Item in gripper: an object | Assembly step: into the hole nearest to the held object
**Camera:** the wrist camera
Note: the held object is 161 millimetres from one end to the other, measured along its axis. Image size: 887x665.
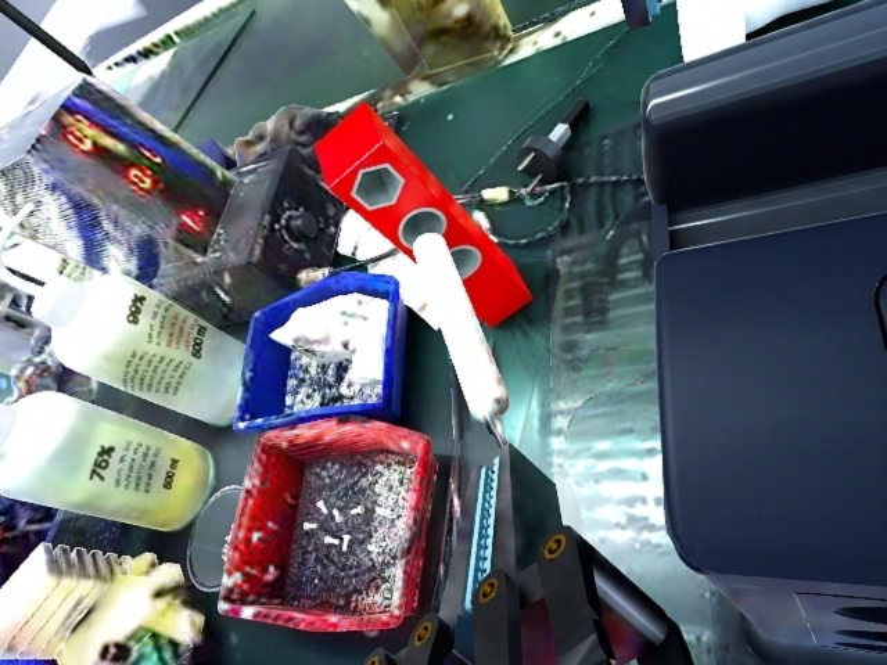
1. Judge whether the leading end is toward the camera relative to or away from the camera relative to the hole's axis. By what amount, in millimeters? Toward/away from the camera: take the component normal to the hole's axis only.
toward, 2.8 mm

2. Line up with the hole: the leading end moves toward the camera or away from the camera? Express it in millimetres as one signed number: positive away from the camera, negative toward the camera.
2.8

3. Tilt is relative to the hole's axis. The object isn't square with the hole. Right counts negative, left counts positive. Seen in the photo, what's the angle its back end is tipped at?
1.6°

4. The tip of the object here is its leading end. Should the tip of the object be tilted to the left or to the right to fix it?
The tip should be tilted to the left.
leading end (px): [427, 242]
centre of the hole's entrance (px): [422, 229]
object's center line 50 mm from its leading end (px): [454, 311]
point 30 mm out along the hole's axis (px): [439, 266]
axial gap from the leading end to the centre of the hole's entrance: 14.2 mm
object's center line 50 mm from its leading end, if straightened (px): [458, 311]
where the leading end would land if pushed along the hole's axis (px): [419, 226]
